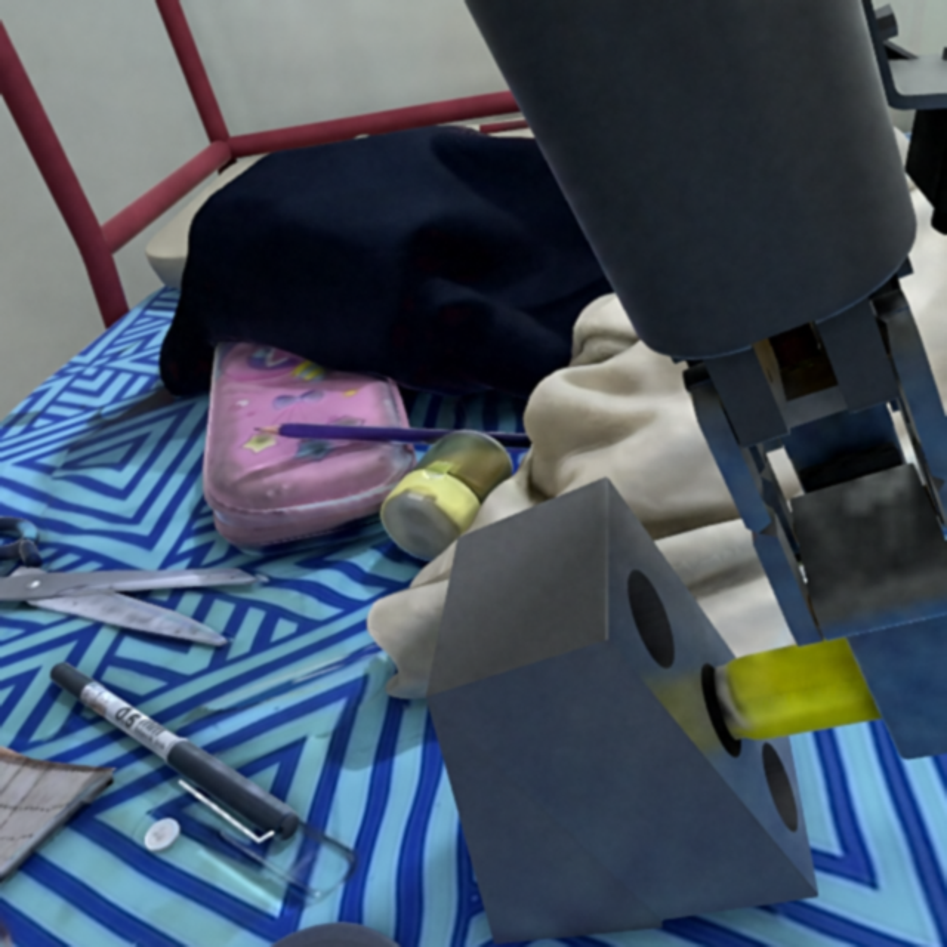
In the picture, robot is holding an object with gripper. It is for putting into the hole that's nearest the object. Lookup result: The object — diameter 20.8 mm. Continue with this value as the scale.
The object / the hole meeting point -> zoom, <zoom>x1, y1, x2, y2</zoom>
<zoom>630, 600, 880, 850</zoom>
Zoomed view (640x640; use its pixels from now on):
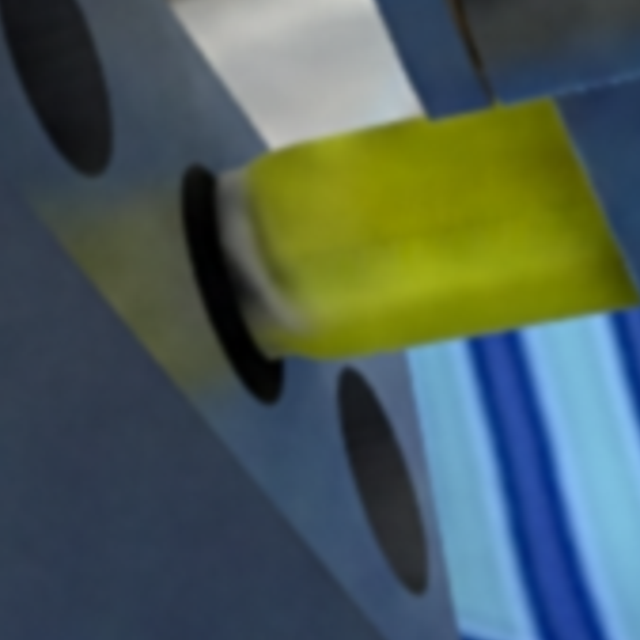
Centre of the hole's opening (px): (233, 282)
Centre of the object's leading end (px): (247, 264)
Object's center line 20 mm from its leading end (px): (451, 223)
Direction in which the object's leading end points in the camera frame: [-0.86, 0.31, 0.41]
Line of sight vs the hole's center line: 74 degrees
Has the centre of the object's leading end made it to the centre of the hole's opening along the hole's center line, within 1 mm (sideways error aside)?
Yes
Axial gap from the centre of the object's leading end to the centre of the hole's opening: 0.0008 m
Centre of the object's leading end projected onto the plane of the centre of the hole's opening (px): (239, 266)
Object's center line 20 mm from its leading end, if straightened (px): (446, 212)
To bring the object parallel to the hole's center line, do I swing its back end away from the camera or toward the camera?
Toward
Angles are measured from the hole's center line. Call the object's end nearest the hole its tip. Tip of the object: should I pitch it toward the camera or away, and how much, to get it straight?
Away, 3°
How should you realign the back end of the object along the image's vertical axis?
Tilt it up
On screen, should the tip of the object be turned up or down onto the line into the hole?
down
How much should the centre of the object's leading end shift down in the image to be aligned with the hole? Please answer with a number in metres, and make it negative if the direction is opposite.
0.0013
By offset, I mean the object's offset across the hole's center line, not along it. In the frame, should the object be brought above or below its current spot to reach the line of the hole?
Below
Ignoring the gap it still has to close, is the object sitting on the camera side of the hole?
No
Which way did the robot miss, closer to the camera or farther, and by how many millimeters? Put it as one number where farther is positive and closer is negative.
+4.0 mm
